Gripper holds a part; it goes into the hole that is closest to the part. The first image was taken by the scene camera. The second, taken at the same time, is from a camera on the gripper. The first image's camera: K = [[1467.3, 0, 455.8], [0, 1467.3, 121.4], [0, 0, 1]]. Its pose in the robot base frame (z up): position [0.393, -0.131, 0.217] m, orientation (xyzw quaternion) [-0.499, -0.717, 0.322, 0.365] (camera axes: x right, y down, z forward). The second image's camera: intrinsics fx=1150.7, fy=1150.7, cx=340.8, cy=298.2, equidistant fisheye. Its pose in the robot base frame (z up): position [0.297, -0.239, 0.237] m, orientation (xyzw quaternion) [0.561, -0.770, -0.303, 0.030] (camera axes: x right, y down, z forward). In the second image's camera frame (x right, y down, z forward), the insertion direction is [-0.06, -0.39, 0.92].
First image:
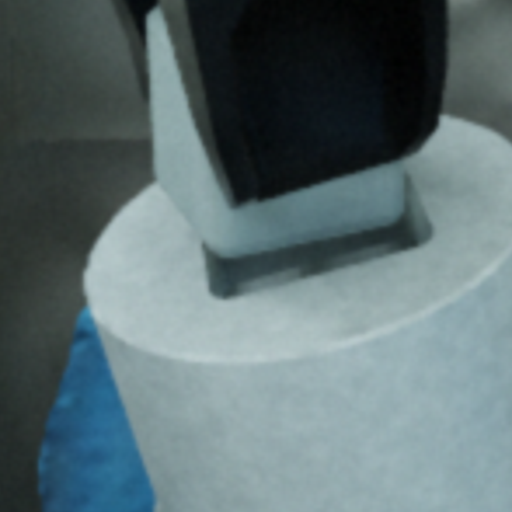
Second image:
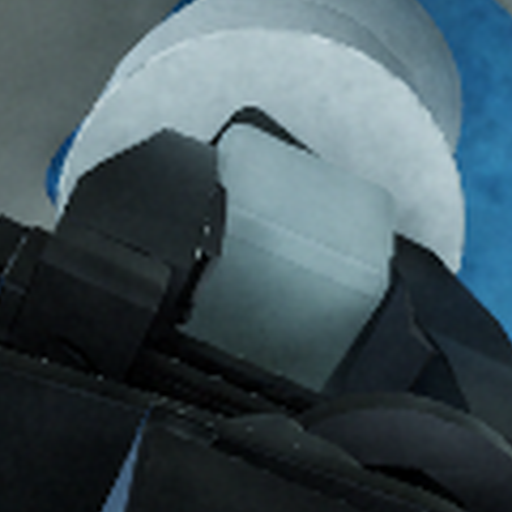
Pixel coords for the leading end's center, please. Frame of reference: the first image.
[277, 205]
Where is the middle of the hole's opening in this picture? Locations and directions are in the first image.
[310, 217]
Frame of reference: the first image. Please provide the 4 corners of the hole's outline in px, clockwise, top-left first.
[195, 196], [394, 143], [438, 241], [211, 304]
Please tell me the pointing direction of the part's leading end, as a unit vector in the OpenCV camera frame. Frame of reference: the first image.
[-0.03, 0.92, 0.38]
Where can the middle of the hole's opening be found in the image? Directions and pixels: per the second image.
[260, 234]
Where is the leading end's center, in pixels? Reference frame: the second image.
[279, 223]
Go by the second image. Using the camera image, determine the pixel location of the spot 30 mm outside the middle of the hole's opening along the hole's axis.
[259, 323]
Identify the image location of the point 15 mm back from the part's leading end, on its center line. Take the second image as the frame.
[267, 283]
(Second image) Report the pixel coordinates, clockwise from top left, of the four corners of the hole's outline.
[247, 97], [399, 222], [272, 359], [121, 246]
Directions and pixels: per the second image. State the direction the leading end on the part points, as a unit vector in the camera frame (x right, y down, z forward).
[0.05, -0.55, 0.83]
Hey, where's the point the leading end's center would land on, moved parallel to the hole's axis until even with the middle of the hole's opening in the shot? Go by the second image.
[278, 217]
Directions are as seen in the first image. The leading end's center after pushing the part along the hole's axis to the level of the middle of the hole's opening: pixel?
[282, 223]
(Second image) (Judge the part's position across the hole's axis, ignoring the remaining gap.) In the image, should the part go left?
Yes
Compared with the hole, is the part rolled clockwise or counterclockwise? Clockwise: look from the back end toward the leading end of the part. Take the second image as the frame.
Counterclockwise
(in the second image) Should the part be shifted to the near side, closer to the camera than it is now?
No
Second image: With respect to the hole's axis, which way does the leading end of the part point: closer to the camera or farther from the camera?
Closer
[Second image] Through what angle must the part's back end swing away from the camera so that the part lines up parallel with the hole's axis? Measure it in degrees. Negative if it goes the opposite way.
-11
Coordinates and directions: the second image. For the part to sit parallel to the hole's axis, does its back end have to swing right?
Yes
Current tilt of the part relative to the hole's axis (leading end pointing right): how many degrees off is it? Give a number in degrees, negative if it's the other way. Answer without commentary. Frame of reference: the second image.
6
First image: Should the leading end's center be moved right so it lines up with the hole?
Yes
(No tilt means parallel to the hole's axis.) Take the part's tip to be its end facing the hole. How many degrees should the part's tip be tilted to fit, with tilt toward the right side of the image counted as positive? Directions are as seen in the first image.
12°
